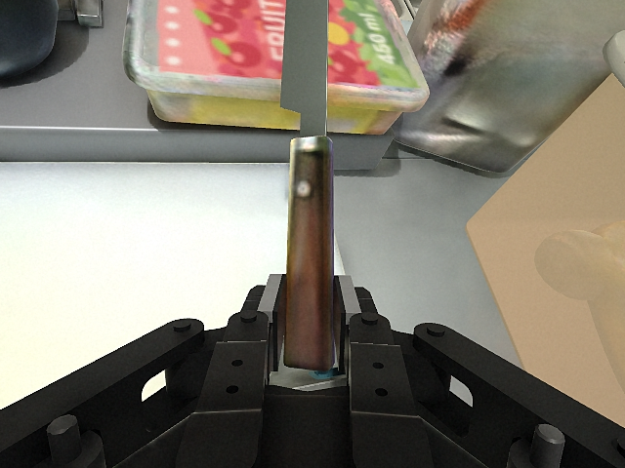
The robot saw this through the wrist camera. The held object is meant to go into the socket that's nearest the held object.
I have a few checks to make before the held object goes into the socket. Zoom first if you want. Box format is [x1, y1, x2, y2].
[180, 140, 440, 400]
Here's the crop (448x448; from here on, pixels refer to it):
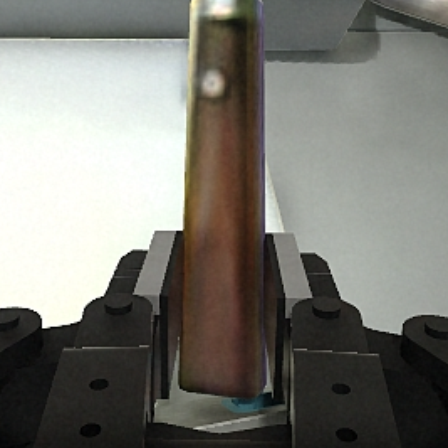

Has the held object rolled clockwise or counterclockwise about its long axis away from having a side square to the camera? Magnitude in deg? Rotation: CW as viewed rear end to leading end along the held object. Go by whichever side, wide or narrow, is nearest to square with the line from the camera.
Clockwise, 20 deg

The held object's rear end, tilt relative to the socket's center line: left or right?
Right

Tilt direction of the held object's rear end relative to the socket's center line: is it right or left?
Right
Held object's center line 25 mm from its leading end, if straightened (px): [212, 288]

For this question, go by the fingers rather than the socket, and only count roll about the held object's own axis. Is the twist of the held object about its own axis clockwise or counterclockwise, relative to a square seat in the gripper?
Clockwise
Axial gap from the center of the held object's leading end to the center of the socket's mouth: 2.3 mm
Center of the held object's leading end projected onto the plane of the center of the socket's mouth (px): [223, 402]
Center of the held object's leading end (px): [222, 392]
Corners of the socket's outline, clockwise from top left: [228, 399], [307, 385], [328, 395], [243, 411]
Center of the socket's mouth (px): [277, 397]
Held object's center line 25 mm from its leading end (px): [223, 288]

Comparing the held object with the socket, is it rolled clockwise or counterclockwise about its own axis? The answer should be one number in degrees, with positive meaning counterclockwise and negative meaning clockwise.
-37

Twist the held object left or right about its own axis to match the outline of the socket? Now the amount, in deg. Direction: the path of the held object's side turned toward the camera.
Right, 37 deg
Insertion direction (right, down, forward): [0.10, 0.99, -0.10]
